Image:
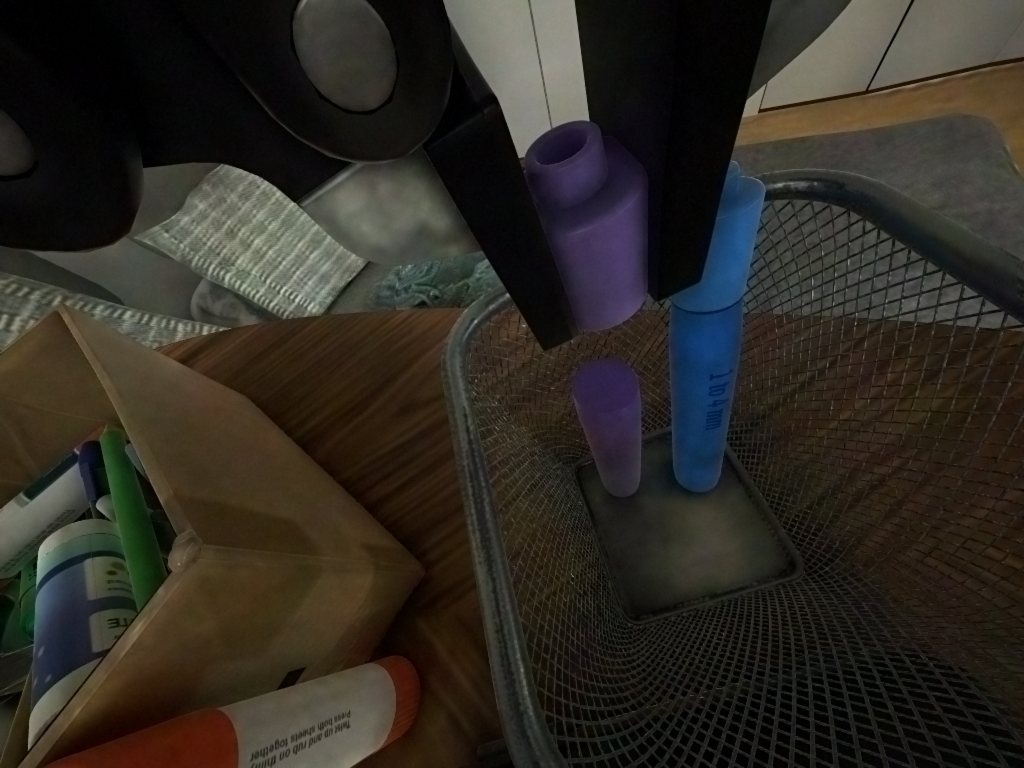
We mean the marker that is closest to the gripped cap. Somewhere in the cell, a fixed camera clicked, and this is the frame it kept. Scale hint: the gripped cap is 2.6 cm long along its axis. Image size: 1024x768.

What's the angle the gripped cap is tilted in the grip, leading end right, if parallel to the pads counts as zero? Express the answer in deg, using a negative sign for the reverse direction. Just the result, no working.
1
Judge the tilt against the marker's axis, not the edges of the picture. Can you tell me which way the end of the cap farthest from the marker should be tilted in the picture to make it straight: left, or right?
Right
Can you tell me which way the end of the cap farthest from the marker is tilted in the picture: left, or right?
Left
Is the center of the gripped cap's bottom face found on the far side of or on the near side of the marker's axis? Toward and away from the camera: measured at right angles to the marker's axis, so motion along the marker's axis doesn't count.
Far side
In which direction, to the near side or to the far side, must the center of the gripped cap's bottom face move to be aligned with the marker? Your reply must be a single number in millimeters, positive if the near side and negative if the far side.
2
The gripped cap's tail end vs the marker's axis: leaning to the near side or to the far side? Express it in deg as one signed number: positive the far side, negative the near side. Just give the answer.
-3
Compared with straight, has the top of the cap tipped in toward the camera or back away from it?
It has tipped 3 degrees in toward the camera.
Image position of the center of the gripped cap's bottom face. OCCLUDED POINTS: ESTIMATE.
(599, 295)
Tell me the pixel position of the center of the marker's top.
(604, 384)
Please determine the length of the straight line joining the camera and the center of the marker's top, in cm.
8.4 cm
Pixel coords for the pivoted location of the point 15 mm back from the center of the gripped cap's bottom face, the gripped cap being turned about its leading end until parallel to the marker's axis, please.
(590, 218)
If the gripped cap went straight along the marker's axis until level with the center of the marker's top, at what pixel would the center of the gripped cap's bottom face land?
(607, 376)
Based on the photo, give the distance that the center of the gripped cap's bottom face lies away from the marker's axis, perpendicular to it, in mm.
2
